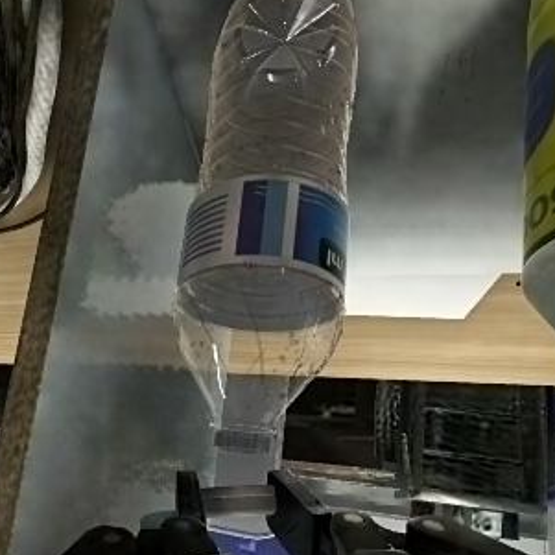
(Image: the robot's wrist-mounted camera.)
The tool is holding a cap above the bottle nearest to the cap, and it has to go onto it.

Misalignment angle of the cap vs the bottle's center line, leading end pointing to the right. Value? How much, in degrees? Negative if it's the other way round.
-11
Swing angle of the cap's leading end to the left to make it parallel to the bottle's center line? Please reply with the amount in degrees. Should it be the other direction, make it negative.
-11
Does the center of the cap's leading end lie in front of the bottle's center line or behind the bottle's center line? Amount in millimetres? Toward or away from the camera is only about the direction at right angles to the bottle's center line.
Hard to tell from this view: probably between 30 mm in front and 1 mm in front. I'd look again from closer, or from another side.
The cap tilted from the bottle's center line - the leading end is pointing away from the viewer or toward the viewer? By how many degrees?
away, 1°
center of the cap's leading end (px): [235, 487]
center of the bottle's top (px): [240, 450]
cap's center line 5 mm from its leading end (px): [236, 502]
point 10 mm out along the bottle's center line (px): [237, 477]
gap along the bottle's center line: 14 mm
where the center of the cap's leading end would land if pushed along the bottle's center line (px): [239, 446]
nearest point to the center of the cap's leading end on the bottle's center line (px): [236, 488]
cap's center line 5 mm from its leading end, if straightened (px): [233, 502]
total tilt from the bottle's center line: 11°
